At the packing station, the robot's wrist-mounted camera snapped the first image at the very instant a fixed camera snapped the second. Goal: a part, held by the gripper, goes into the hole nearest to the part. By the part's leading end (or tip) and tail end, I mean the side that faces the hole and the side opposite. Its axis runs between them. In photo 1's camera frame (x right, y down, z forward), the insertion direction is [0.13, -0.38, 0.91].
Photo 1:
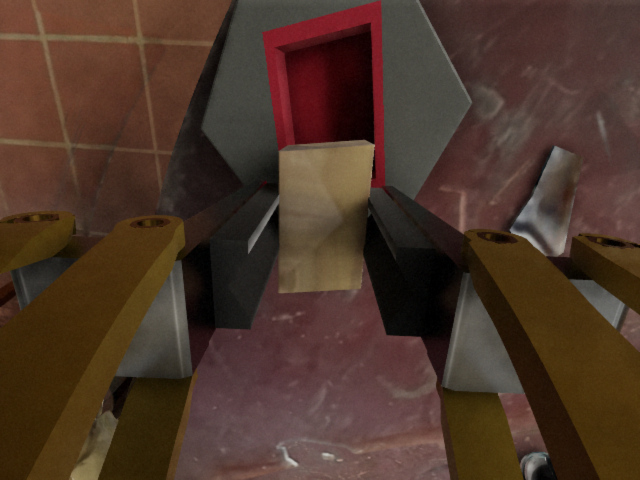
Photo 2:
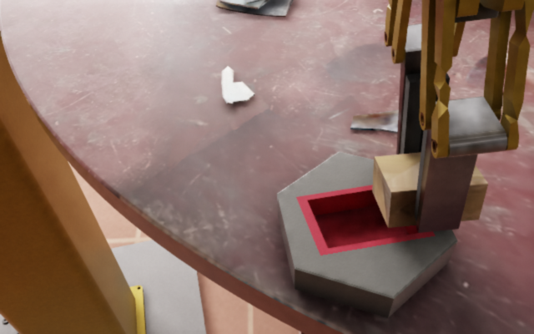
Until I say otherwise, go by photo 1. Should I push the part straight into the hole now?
Not yet. Tilt the part's tail end 7° to the left and 3° toward the bottom of the picture, pivoting on its leading end. Turn it 8° anticlockwise, as seen from its tail end. Move the part 34 mm toward the top of the picture. Then slide it straight in.
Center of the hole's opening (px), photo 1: (327, 116)
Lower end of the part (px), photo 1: (323, 204)
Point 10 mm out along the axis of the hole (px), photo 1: (324, 117)
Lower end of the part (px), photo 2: (423, 205)
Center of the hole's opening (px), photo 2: (363, 215)
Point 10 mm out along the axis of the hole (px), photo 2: (364, 205)
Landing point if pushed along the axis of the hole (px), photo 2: (421, 212)
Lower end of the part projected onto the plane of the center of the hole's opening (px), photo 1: (324, 200)
